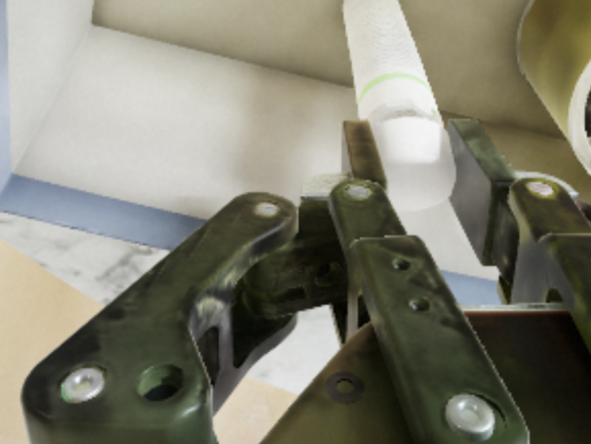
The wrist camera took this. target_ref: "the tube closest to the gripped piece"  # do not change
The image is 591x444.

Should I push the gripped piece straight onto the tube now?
Not yet. Tilt the gripped piece's rear end 5° right and 14° closer to the camera, pivoting on its leading end. Shift the gripped piece 2.8 mm farther from the camera. Then push it straight on.

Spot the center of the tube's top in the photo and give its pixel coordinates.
(402, 132)

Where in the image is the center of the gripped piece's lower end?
(405, 145)

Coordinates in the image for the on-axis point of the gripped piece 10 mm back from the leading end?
(409, 175)

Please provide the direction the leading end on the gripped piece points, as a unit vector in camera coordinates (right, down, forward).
[0.01, -0.70, 0.72]

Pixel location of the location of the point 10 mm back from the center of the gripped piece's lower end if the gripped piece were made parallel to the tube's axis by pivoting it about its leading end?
(410, 167)

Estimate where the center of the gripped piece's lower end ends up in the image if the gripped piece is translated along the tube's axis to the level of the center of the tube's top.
(399, 124)

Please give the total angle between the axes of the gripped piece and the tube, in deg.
15°
